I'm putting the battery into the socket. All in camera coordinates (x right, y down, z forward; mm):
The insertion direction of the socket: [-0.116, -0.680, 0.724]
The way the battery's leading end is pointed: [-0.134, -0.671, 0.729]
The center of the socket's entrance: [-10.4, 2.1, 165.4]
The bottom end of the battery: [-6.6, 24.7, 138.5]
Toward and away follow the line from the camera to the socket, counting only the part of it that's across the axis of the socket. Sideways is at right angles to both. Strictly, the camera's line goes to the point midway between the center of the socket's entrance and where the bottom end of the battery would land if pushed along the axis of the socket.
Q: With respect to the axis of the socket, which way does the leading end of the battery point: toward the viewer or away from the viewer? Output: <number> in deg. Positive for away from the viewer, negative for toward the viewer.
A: +1
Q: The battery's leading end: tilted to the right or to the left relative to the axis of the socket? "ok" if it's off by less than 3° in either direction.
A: ok
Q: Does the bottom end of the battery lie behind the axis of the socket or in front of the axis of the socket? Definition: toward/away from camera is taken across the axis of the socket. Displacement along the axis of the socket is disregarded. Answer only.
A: In front
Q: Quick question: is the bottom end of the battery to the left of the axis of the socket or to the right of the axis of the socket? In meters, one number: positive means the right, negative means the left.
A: -0.0003
